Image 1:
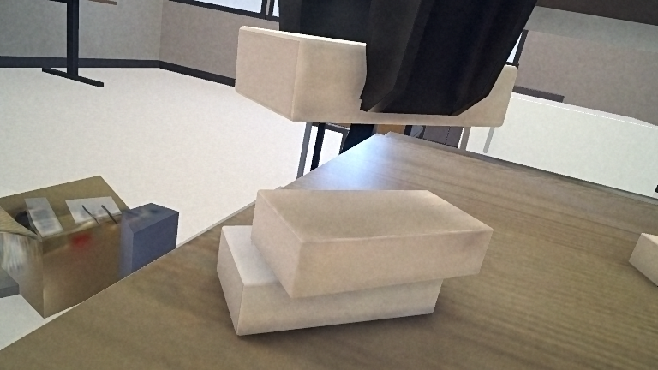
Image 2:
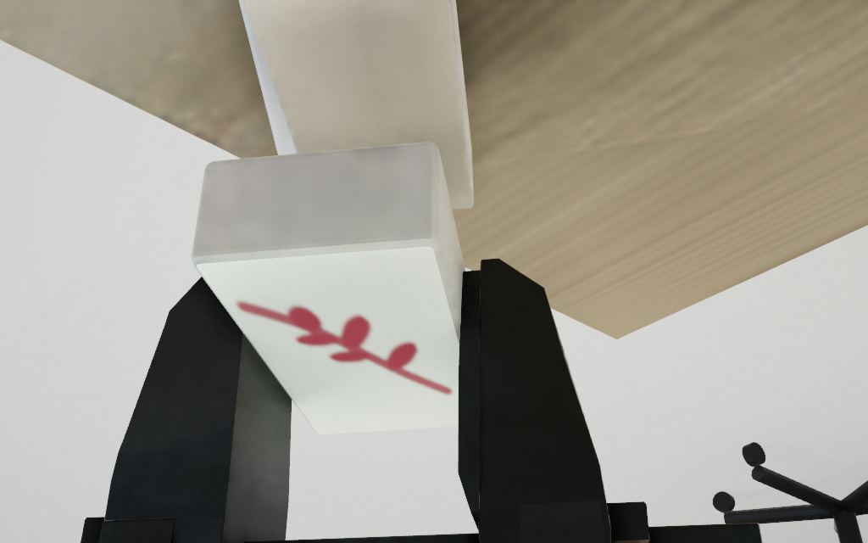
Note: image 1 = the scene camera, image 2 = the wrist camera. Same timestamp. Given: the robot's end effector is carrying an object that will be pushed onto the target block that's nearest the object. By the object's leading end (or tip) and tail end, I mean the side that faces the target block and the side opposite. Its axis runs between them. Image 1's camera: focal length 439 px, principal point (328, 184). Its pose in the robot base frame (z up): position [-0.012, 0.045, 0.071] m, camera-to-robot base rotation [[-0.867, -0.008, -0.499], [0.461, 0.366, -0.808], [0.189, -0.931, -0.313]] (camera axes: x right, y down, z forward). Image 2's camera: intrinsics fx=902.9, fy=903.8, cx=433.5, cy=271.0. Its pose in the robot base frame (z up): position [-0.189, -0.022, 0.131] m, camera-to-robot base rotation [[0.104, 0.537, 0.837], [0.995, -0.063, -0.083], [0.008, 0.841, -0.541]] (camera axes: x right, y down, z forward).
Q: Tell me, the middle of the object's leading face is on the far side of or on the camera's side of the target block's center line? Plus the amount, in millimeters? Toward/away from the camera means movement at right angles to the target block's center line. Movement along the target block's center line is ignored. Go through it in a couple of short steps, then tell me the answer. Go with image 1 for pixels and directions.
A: Image 1: leading end at (373, 111), target block at (378, 209)
Image 2: leading end at (367, 269), target block at (369, 104)
Let g be the gap along the axis, d the offset away from image 1's camera, and s the offset to the right in image 1
s ≈ -7.1 mm
In image 1 it looks 23.0 mm out along the axis: 0.94 g + 0.34 d + 0.01 s = 23.0
In image 2 it looks 0.7 mm across the axis (right is positive): -0.9 d + 0.44 s = 0.7
Solving: g = 26.1 mm, d = -4.2 mm
Answer: camera's side, 4.2 mm
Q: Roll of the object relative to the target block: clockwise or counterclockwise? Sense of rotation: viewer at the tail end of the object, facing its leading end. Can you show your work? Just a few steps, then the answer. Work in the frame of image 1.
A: Across its leading end, its midline runs from (256, 105) to (460, 115)
Matched to the target block, that would run from (254, 104) to (463, 115)
So it's rolled about 2° counterclockwise
Answer: counterclockwise
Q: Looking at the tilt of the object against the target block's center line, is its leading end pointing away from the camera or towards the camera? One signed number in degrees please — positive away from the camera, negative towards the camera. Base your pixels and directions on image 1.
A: 1
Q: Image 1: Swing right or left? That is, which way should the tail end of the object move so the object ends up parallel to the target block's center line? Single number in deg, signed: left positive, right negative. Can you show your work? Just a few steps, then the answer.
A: Leading end at (373, 111)
10 mm back along its center line: (380, 69)
If it were straight, that would be at (382, 69)
The difference has a component of 1.9 px left
At about 4.22 px/mm, that's 1.9 / 4.22 = 0.5 mm
Its tail end leans asin(0.5 / 10) = 3° that way, so its leading end points right
Answer: -3
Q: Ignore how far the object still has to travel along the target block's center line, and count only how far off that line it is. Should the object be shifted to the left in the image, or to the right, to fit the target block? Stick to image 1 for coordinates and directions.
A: It should be shifted to the right.
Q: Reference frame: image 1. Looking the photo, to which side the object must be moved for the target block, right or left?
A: Right
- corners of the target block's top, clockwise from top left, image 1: (255, 188), (427, 189), (496, 229), (302, 241)
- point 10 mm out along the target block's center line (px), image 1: (387, 174)
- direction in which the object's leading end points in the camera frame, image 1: [-0.14, 0.93, 0.33]
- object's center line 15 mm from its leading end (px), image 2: (363, 359)
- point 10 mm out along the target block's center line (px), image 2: (367, 152)
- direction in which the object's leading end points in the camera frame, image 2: [0.00, -0.87, 0.50]
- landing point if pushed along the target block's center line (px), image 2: (372, 139)
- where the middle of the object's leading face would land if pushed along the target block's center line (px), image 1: (351, 208)
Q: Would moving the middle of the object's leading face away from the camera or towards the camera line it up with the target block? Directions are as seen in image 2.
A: towards
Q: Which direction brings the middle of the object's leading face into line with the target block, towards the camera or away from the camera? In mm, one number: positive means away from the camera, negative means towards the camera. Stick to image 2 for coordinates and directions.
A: -8.3
